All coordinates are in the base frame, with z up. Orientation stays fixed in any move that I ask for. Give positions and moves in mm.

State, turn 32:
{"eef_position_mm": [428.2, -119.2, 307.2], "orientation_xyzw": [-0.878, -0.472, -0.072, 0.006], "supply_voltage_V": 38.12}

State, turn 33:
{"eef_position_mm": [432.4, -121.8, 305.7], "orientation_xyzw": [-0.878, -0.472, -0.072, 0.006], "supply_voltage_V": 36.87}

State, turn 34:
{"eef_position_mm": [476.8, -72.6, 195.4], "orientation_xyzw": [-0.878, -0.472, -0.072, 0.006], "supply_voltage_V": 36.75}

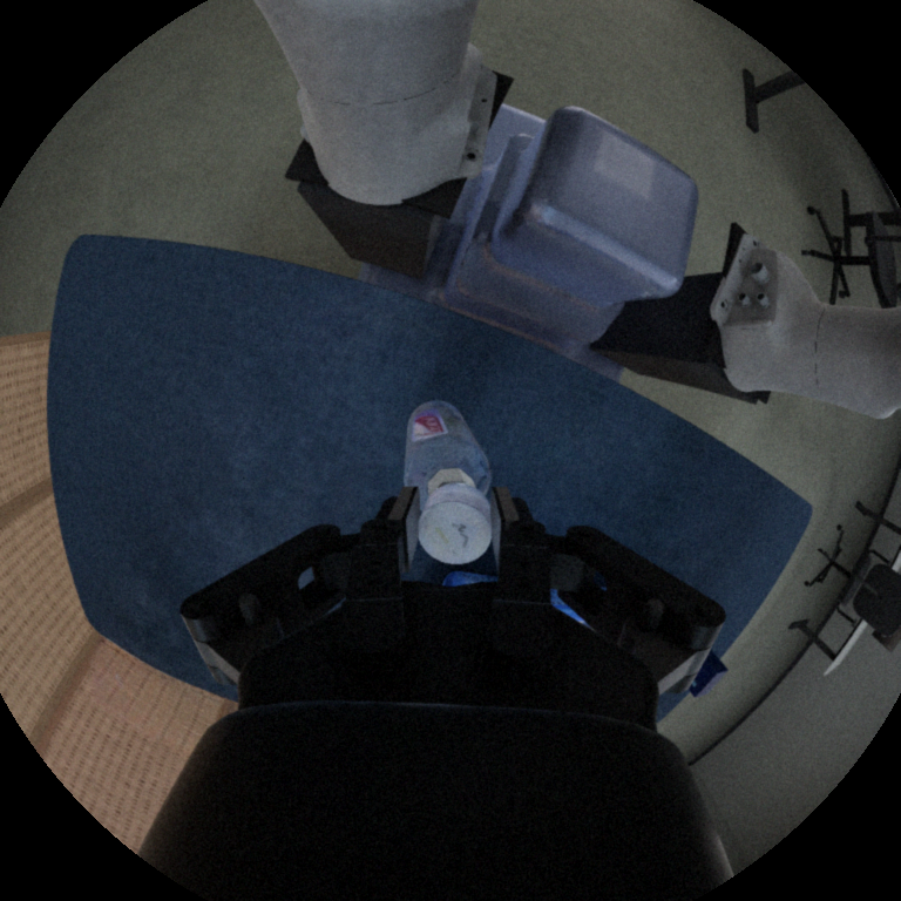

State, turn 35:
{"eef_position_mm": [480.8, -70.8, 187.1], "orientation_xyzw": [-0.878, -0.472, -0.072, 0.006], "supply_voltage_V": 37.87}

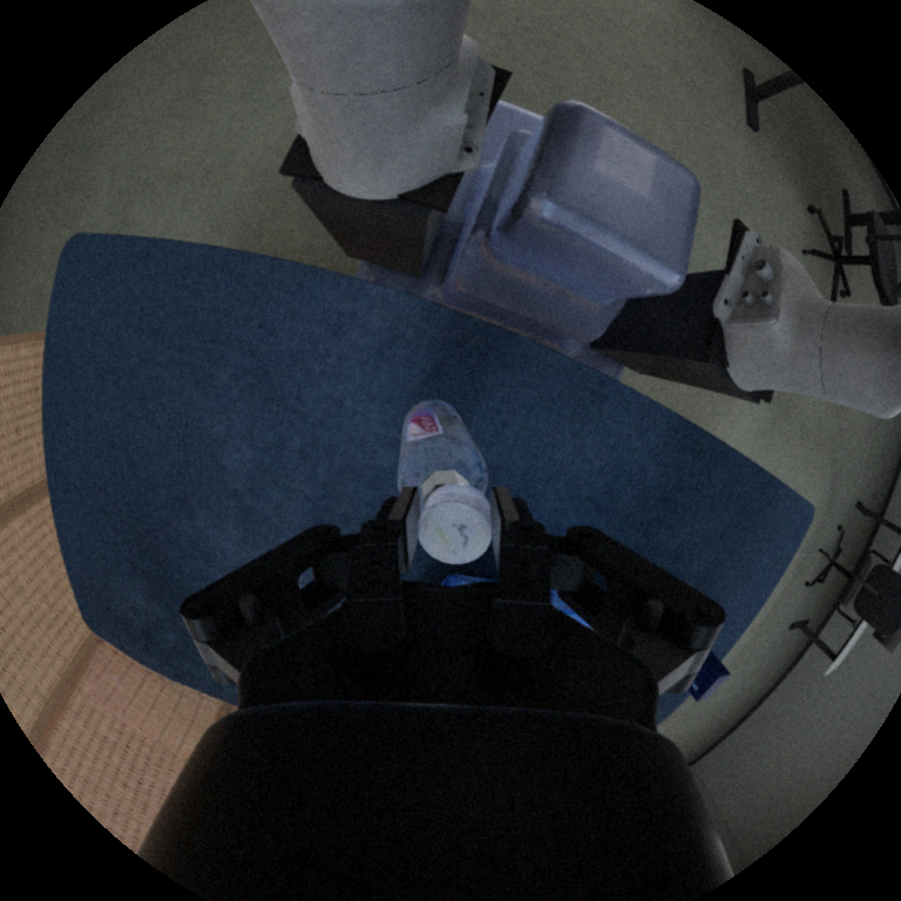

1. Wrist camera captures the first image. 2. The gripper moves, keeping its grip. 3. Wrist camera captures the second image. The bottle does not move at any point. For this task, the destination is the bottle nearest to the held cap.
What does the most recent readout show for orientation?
[-0.878, -0.472, -0.072, 0.006]
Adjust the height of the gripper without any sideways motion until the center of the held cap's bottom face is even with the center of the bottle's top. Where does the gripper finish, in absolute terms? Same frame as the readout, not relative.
[480.8, -70.8, 181.6]
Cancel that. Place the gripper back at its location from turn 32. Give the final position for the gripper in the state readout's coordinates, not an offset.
[428.2, -119.2, 307.2]
